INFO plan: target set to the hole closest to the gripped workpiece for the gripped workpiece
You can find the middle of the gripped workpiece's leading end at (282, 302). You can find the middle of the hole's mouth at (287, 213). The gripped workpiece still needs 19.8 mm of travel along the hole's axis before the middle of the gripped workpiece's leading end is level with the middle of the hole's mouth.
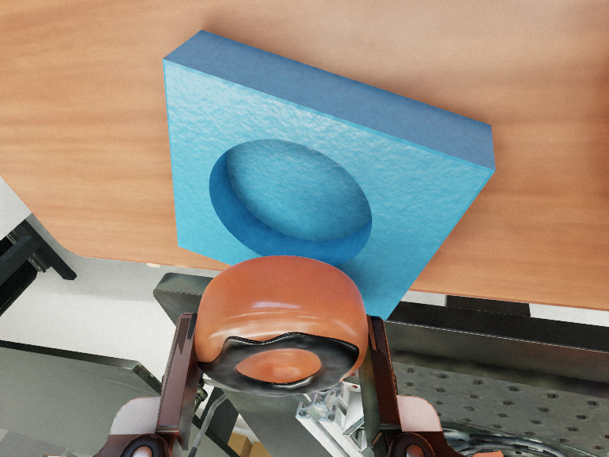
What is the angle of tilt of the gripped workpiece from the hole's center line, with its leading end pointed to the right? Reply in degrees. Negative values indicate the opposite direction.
-17
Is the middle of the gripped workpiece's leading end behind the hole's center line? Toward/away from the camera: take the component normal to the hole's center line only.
Yes
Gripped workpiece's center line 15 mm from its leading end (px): (282, 338)
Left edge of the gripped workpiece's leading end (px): (204, 291)
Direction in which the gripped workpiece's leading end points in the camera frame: [-0.03, -0.72, 0.70]
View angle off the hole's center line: 47 degrees
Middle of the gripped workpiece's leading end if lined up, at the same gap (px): (269, 252)
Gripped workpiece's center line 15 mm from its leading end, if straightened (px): (269, 337)
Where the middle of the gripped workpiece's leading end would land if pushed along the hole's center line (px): (297, 263)
